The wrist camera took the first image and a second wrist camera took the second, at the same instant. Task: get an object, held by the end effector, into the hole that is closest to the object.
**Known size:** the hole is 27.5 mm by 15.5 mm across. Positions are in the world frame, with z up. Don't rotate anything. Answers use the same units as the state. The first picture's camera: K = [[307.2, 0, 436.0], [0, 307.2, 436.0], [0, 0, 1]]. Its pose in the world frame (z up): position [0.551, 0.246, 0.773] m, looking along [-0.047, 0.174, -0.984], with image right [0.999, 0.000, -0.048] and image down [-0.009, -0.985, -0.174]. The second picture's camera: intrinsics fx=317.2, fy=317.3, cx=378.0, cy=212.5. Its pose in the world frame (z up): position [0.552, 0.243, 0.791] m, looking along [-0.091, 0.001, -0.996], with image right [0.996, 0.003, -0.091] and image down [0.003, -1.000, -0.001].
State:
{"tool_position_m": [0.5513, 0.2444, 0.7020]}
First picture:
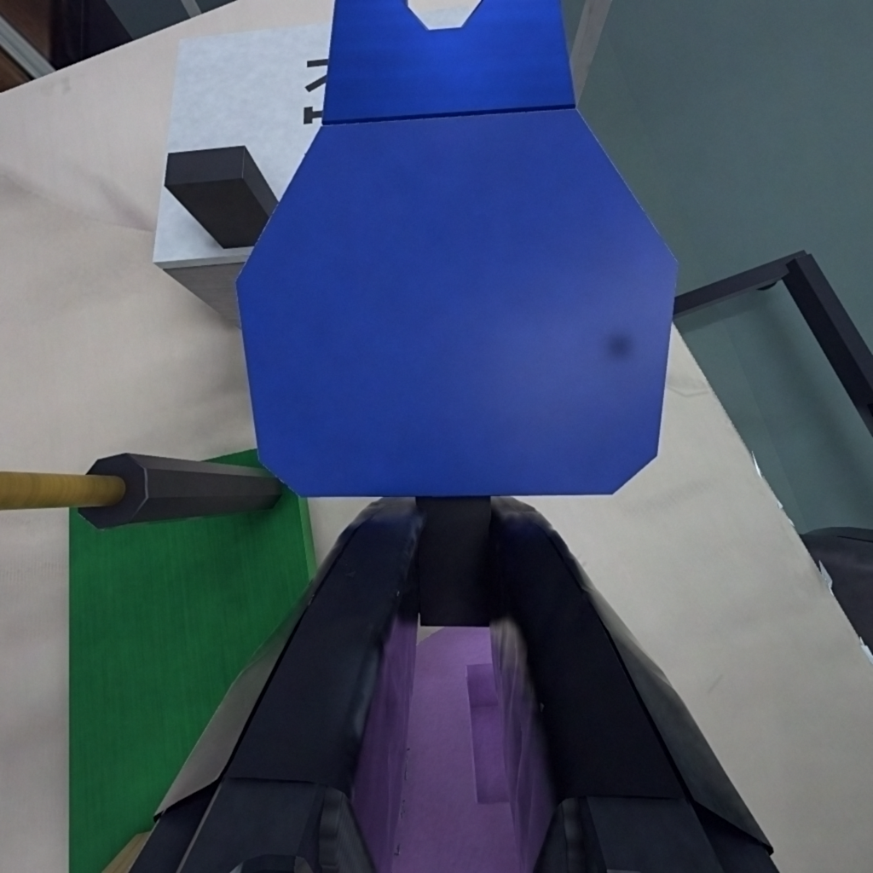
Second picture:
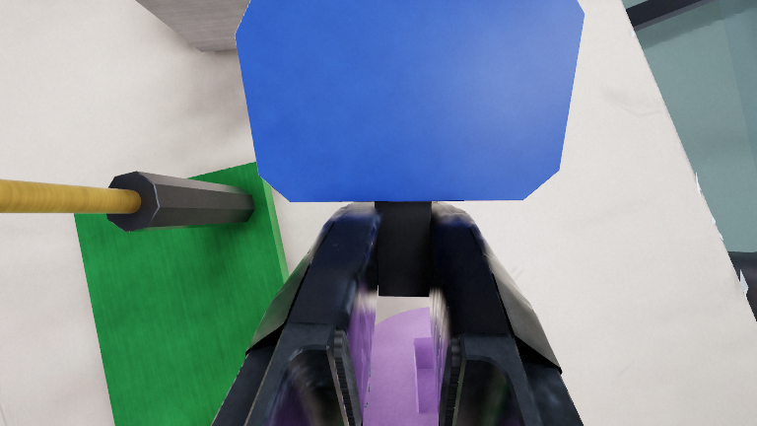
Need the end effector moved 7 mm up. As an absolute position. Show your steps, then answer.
Now at [0.5513, 0.2444, 0.7020]
Move by [0.0000, 0.0000, 0.0070]
x: 0.5513 + 0.0000 = 0.5513
y: 0.2444 + 0.0000 = 0.2444
z: 0.7020 + 0.0070 = 0.7090
Answer: [0.5513, 0.2444, 0.7090]
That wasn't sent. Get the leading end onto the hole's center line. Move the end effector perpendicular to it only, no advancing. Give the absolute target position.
[0.5589, 0.2448, 0.7032]
